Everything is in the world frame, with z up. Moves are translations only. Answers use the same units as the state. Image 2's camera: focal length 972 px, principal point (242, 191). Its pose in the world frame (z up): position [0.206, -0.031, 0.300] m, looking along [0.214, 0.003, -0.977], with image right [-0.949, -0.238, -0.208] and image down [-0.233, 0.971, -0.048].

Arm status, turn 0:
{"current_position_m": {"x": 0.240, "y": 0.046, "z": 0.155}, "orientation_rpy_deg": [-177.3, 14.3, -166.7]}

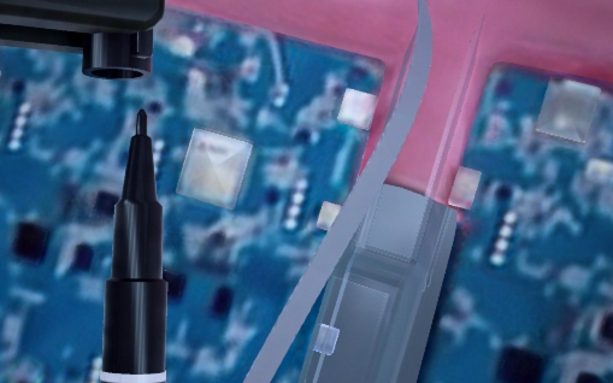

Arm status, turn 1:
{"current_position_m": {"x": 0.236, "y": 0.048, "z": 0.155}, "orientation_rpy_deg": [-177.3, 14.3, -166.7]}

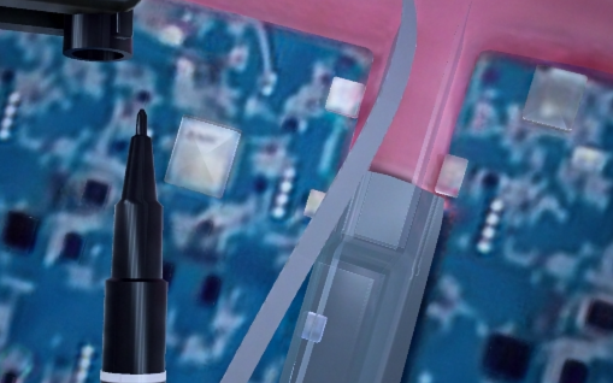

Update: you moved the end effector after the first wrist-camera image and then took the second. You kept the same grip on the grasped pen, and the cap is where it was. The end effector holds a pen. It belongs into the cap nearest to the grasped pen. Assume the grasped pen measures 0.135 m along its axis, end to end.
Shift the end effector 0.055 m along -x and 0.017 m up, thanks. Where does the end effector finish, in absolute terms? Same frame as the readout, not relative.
{"x": 0.181, "y": 0.048, "z": 0.172}
